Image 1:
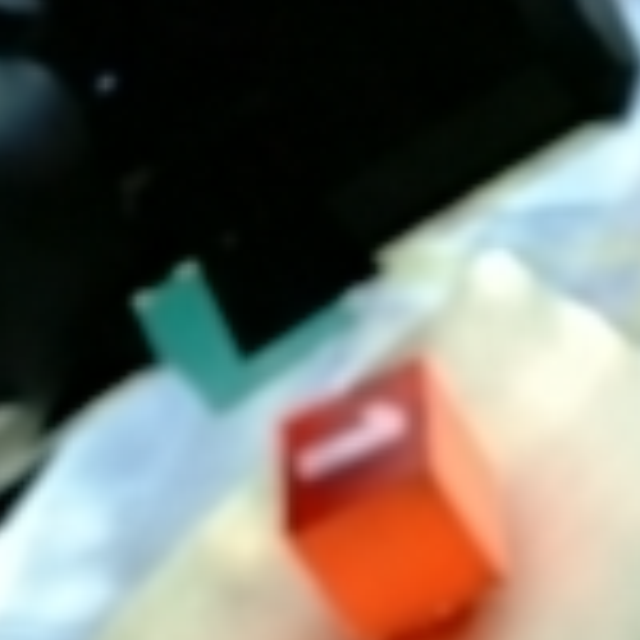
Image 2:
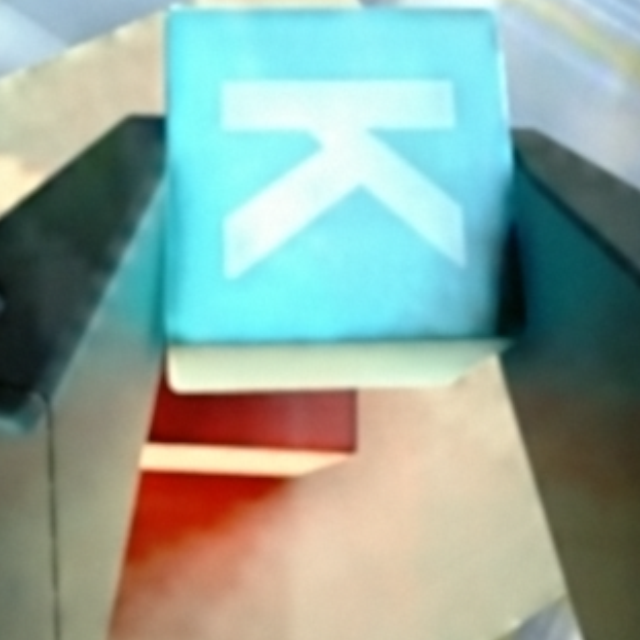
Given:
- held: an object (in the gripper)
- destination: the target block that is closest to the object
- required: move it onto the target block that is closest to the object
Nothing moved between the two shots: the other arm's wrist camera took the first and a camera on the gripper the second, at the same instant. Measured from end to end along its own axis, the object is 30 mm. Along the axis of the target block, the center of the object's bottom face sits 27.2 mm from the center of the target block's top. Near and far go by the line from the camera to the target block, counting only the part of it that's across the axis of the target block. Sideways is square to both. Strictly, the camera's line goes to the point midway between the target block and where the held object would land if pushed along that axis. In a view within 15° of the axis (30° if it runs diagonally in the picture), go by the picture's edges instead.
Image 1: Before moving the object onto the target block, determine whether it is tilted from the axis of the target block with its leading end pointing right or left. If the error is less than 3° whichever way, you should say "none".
Right
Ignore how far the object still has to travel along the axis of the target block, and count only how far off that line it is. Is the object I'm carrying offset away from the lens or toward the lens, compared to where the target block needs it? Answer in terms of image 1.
It's offset away from the lens.
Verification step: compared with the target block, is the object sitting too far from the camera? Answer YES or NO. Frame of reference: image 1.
YES
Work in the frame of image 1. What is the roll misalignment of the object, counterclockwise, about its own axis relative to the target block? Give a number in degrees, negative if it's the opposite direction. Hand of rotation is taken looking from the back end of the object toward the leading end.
+3
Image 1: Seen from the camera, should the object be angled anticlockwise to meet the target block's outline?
No
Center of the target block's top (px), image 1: [351, 442]
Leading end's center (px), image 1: [283, 313]
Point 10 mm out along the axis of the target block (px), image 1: [325, 401]
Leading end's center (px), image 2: [306, 250]
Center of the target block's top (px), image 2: [246, 330]
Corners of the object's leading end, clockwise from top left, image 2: [169, 120], [432, 118], [452, 386], [170, 392]
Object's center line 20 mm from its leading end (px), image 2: [327, 199]
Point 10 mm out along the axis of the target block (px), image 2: [263, 314]
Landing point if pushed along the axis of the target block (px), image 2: [253, 303]
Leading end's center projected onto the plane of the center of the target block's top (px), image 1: [355, 426]
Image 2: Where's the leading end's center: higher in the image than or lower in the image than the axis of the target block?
Higher
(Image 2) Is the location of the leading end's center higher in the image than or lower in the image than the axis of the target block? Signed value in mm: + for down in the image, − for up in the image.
-3.4
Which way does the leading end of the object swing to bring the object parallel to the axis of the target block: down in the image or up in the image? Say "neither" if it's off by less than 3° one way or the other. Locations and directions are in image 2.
neither
